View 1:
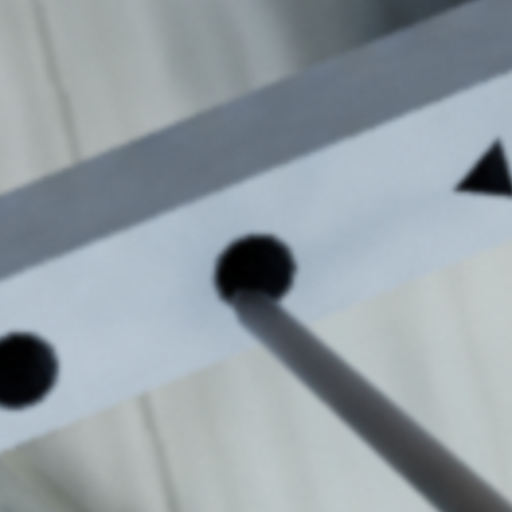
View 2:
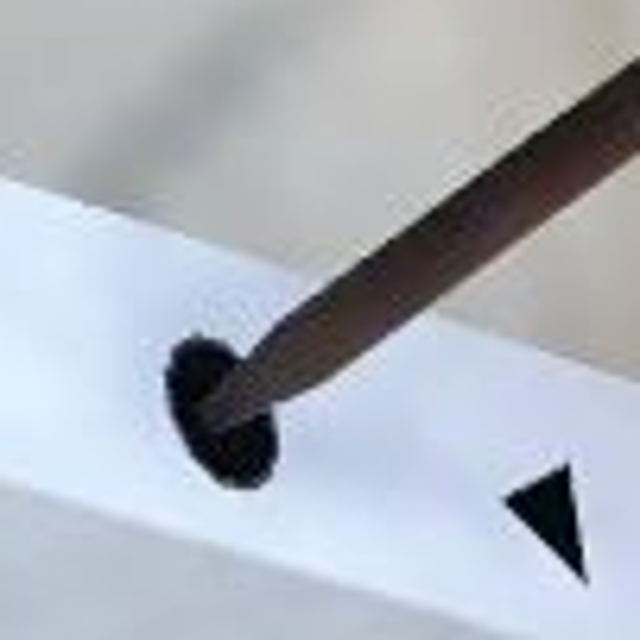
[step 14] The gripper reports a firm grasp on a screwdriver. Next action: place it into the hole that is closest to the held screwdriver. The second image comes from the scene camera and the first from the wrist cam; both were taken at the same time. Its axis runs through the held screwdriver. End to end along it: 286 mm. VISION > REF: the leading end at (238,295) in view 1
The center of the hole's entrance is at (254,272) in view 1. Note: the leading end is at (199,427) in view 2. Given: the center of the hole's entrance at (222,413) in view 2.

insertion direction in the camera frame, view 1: [-0.15, -0.27, 0.95]
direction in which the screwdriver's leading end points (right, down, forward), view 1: [-0.10, -0.07, 0.99]
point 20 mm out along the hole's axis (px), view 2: (463,299)
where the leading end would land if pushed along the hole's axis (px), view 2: (194,429)
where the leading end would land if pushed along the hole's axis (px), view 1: (237,294)

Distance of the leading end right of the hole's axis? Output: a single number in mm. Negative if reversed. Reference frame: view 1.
-2.1

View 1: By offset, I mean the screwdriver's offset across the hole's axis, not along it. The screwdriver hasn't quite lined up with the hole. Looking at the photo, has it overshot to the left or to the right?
It has overshot to the left.

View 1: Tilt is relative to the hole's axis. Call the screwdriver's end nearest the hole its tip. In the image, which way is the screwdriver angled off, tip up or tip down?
Tip down

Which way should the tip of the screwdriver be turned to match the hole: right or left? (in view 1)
Left

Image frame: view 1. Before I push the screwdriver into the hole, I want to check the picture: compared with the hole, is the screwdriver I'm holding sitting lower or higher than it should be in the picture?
lower

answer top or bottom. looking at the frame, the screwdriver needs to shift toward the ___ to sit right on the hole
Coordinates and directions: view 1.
top

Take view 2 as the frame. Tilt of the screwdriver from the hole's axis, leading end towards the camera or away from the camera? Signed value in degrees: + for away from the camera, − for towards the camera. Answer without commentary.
-7

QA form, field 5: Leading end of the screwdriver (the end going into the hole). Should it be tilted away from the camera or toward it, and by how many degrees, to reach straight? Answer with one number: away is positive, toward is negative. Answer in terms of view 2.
7°

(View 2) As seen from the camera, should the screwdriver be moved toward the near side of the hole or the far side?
far

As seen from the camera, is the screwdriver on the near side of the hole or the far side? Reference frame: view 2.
near
